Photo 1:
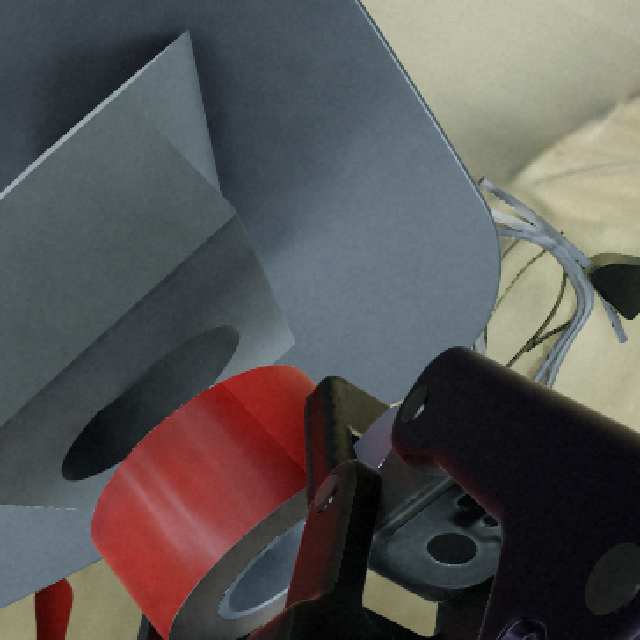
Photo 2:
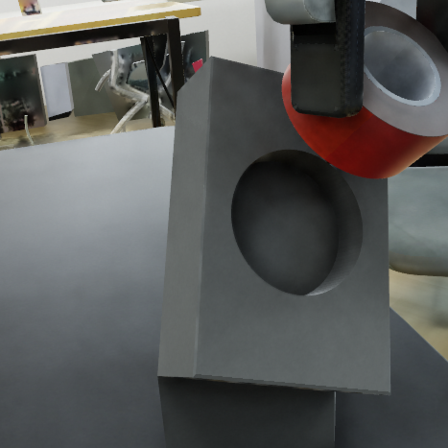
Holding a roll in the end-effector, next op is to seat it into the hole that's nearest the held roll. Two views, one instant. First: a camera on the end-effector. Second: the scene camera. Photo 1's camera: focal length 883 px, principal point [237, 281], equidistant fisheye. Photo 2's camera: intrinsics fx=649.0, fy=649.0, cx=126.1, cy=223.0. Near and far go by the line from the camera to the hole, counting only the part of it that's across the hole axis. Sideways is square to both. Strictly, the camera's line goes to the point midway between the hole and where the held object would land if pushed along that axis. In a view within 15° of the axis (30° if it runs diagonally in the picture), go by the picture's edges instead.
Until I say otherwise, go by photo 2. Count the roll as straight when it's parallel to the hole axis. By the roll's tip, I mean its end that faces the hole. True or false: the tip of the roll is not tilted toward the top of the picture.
True
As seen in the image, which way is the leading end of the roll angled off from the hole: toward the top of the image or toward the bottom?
bottom
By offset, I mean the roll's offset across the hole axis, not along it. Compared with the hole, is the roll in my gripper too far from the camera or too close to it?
It's too far from the camera.
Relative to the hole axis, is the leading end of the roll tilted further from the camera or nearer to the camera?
nearer
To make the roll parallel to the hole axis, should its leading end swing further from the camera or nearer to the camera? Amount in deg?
further, 8.9°
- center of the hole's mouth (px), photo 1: [153, 406]
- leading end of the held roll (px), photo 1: [206, 468]
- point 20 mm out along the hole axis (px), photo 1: [209, 471]
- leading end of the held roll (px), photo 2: [349, 112]
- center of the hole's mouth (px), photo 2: [299, 220]
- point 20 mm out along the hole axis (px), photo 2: [332, 208]
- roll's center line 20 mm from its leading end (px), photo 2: [389, 74]
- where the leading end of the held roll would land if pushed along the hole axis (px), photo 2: [308, 136]
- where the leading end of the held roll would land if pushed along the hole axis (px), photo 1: [125, 373]
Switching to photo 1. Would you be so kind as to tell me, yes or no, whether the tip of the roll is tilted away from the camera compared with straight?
Yes
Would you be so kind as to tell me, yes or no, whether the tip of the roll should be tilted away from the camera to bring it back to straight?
No
